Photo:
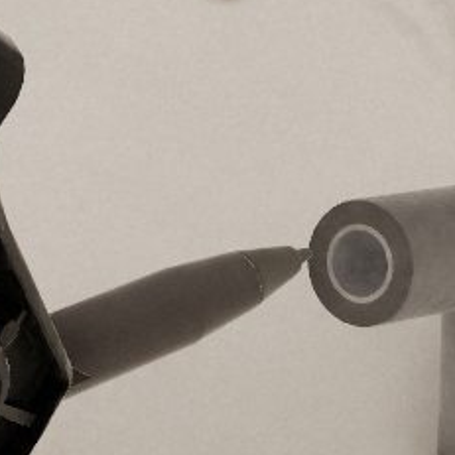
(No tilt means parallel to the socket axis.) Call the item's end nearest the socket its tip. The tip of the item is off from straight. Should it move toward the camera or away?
away

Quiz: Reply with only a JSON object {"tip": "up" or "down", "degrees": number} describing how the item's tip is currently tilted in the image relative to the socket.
{"tip": "up", "degrees": 10}

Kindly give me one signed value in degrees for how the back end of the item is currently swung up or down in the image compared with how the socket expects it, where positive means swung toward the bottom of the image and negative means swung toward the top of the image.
+10°

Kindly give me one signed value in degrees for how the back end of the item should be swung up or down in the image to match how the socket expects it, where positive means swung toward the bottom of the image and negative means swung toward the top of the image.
-10°

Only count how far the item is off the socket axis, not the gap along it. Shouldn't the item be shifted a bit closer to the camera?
No

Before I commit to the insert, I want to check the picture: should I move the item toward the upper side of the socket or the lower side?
Move it toward the lower side in the picture.
